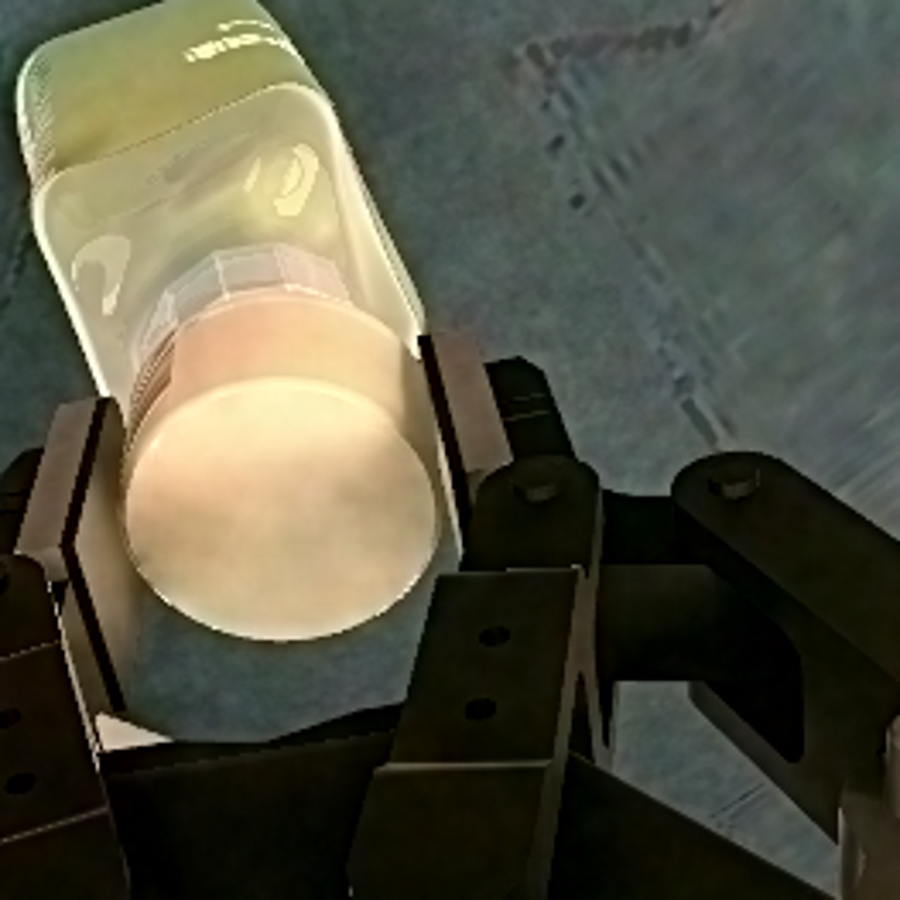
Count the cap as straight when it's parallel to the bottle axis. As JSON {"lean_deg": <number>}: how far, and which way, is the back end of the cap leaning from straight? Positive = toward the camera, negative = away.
{"lean_deg": -5}

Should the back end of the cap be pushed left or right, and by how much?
Right, 9°

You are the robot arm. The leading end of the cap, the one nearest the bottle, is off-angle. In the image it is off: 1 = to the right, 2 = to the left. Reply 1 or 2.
1
